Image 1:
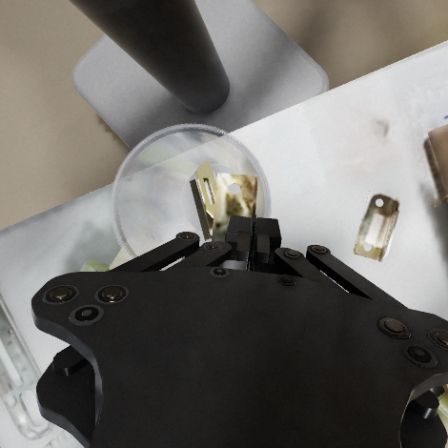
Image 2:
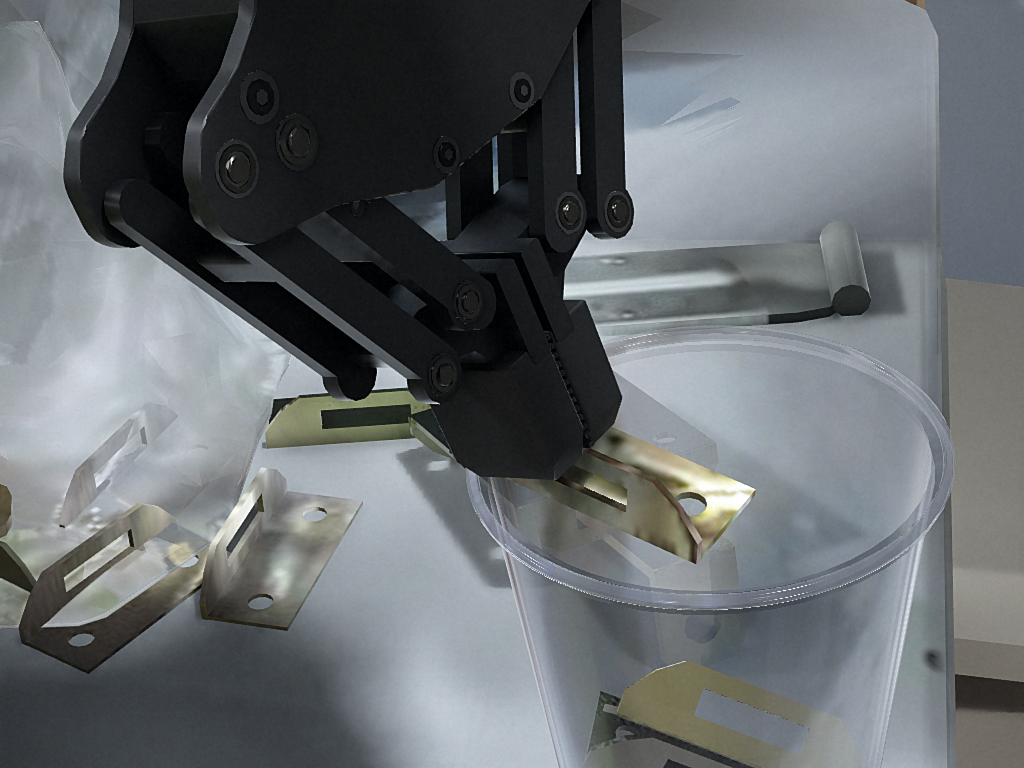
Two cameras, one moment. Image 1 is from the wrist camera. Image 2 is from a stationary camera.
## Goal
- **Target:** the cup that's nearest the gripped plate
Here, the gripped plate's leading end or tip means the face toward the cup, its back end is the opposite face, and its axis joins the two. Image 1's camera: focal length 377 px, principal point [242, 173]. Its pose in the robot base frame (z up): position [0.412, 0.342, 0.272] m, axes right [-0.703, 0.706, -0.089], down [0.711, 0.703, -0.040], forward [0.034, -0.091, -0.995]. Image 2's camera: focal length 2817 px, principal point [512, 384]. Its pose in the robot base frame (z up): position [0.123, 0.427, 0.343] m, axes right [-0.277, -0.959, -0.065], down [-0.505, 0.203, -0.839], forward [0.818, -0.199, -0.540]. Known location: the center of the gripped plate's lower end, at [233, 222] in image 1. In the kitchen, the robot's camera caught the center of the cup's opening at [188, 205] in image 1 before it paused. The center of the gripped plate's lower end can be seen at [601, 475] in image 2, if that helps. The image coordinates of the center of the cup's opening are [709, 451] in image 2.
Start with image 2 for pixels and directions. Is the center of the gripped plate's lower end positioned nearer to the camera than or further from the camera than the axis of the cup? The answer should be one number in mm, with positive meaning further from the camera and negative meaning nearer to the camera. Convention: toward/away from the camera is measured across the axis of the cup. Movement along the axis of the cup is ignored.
-14.6
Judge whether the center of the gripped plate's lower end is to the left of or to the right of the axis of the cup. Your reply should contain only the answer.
left
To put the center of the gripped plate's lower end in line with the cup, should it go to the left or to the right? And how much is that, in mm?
right, 15.5 mm
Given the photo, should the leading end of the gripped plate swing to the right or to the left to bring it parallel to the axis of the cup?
right
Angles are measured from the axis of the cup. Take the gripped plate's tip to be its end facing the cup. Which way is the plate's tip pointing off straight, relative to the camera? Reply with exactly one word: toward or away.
away
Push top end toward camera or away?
away
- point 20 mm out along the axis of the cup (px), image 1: [176, 207]
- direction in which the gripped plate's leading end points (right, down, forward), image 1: [0.00, 0.18, 0.98]
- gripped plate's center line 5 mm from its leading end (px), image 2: [602, 448]
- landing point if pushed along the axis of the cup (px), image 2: [603, 515]
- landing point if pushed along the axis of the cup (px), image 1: [235, 221]
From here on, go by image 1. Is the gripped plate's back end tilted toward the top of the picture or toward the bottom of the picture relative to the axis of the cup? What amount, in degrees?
up, 8°
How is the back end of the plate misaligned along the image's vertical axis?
Tilted up
